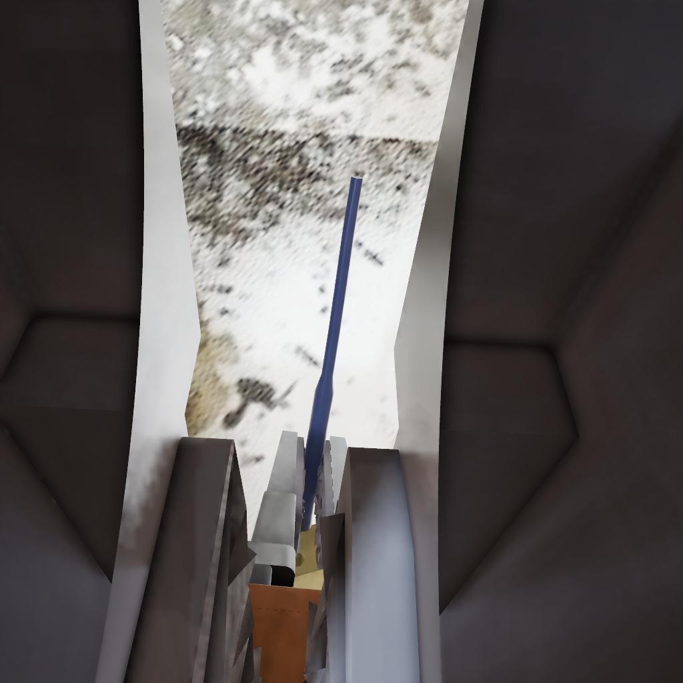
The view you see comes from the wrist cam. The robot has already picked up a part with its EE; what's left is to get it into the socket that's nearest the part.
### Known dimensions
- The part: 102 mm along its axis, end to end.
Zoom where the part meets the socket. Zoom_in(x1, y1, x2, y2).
zoom_in(230, 440, 380, 590)
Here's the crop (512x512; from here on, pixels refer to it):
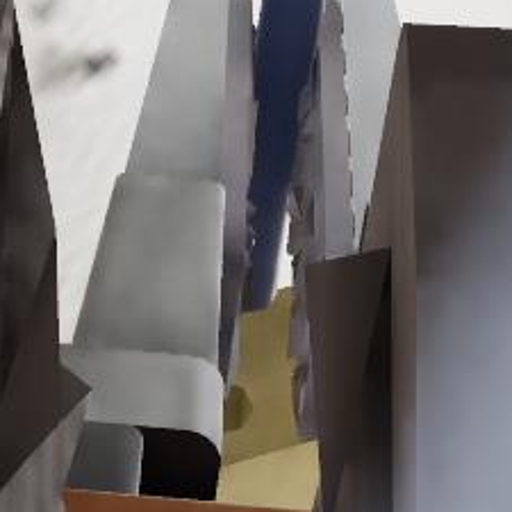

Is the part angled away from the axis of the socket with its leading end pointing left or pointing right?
Left

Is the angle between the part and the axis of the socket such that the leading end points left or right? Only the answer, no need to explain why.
Left

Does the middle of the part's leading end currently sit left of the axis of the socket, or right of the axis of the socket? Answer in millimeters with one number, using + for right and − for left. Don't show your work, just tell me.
2.2

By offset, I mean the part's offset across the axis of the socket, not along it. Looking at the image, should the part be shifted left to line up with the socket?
Yes

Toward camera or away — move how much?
4.0 mm toward the camera.

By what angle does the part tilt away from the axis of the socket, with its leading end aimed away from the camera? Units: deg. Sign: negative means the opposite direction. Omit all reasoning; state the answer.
0
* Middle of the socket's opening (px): (215, 407)
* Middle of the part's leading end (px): (246, 291)
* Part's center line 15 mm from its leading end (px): (268, 152)
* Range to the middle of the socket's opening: 19.7 cm
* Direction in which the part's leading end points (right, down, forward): [-0.15, 0.89, 0.42]
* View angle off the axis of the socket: 45°
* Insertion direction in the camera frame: [-0.06, 0.90, 0.44]
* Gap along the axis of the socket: 9.4 mm
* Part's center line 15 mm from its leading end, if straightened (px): (252, 152)
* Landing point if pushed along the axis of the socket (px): (242, 373)
